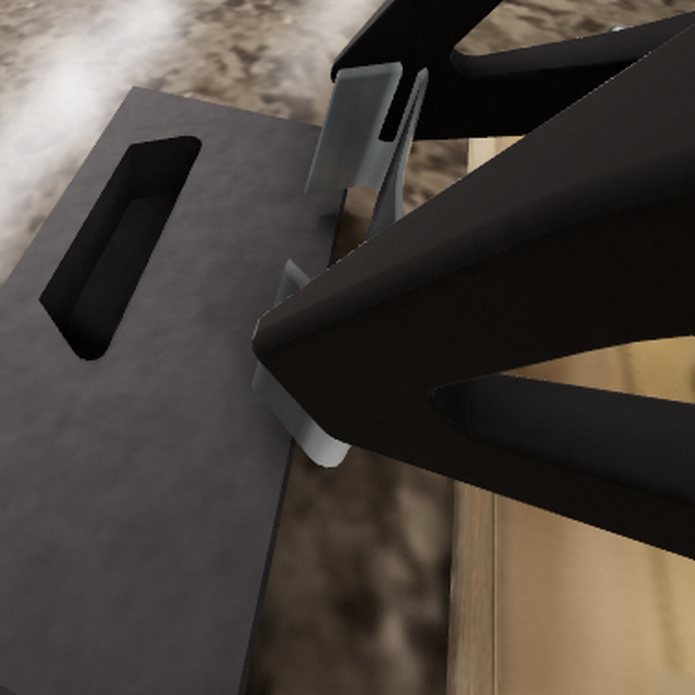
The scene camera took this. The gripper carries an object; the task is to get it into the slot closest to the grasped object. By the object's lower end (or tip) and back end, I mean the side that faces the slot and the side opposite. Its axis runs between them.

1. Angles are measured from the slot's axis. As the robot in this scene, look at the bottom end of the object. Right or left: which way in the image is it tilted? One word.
left
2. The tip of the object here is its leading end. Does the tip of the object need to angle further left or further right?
Further right
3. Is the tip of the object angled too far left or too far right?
Too far left
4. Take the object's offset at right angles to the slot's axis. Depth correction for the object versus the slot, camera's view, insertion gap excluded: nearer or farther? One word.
farther
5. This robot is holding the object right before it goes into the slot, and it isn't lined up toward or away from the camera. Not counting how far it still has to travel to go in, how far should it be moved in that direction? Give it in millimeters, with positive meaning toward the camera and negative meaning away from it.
-9.6 mm
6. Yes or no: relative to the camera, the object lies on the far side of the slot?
No
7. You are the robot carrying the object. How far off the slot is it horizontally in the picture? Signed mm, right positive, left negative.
+29.1 mm
